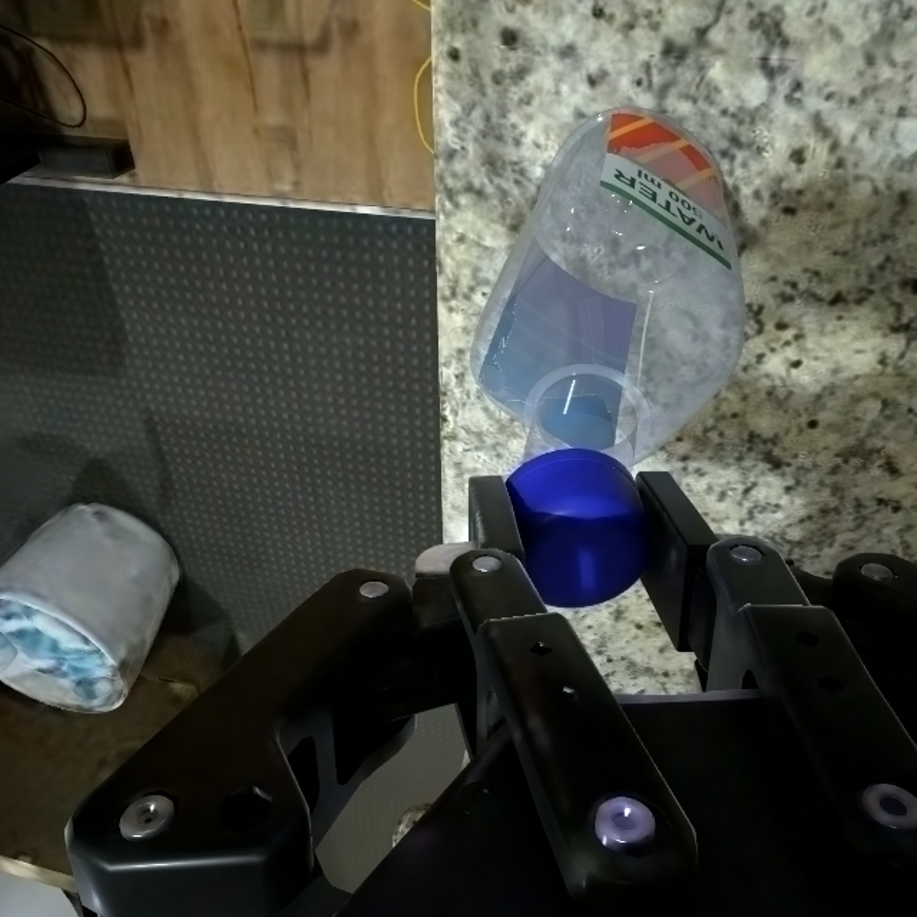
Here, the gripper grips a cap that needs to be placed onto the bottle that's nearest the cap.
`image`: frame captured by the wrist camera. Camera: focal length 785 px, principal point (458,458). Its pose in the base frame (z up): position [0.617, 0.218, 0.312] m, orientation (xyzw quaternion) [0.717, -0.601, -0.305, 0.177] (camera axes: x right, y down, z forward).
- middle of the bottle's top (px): (577,458)
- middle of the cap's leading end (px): (566,504)
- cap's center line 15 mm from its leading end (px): (577,551)
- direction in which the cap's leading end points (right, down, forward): [-0.04, -0.59, 0.80]
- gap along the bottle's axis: 12 mm
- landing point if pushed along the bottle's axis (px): (572,469)
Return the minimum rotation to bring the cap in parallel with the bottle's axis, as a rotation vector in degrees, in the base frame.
[-15, -5, 0]
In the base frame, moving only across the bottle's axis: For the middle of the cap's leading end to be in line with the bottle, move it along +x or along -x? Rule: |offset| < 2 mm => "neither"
+x
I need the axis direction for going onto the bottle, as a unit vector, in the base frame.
[0.00, 0.00, -1.00]
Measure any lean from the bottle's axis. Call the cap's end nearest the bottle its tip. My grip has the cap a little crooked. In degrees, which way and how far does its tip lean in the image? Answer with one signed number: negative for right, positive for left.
15°
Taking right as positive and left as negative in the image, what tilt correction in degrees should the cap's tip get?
15°
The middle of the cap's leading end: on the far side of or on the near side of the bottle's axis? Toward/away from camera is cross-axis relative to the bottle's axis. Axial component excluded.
far side
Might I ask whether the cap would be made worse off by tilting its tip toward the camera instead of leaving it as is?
No
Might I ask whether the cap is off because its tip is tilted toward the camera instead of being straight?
No
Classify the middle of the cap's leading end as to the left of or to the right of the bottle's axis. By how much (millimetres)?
left, 1 mm
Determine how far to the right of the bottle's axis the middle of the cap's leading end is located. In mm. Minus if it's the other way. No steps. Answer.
-1
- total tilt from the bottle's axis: 16°
